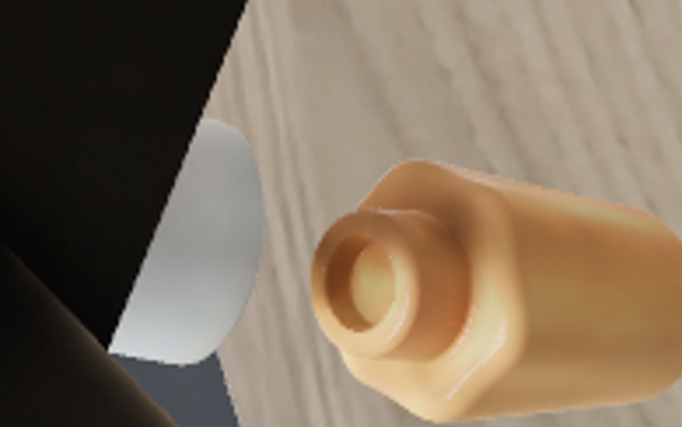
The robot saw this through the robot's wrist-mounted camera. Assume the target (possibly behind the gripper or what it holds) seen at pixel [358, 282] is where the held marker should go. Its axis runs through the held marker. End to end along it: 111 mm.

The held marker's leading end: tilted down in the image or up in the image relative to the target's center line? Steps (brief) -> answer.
Leading end at (198, 241)
10 mm back along its center line: (74, 216)
If it were straight, that would be at (86, 231)
The difference has a component of 14.7 px up in the image
At about 14.52 px/mm, that's 14.7 / 14.52 = 1.0 mm
Its back end leans asin(1.0 / 10) = 6° that way, so its leading end points down in the image
So: down
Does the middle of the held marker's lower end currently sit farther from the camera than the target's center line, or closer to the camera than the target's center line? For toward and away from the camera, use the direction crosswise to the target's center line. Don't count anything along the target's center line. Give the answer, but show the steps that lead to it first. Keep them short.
Leading end at (198, 241), target at (358, 282)
Gap along the axis ≈ 12.5 mm
Pushed straight on, it lands at (327, 253)
Its miss has a component of 32.2 px farther from the camera
Scale that way ≈ 9.9 px/mm
Offset = 32.2 / 9.9 = 3.3 mm
So: farther
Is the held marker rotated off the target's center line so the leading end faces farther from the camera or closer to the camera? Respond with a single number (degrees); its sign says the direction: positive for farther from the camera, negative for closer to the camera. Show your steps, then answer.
If it were straight, the held marker would be seen about 49° from end-on
It's seen about 60° from end-on
Its back end leans 60 - 49 = 11° farther from the camera, so its leading end points closer to the camera
So: -11
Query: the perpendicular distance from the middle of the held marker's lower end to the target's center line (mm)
3.8
